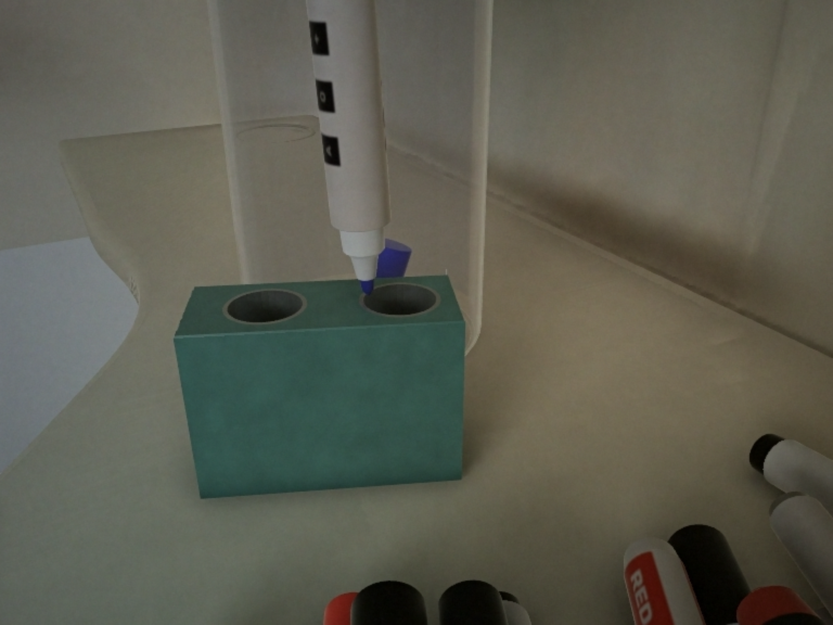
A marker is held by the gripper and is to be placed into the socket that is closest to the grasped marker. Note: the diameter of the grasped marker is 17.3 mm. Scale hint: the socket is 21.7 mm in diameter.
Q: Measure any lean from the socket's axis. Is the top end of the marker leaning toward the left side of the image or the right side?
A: Left side
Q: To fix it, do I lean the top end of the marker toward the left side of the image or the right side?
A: Right side
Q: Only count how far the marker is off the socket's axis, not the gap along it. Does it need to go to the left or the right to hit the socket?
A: right
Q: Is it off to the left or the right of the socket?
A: left
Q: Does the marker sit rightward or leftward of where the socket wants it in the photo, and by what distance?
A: Leftward, 9.4 mm
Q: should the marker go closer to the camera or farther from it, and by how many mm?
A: closer to the camera, 3.0 mm
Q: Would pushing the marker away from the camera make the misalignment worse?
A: Yes
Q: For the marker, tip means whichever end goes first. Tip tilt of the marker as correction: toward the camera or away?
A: As correction, the tip should be tilted 2° toward the camera.
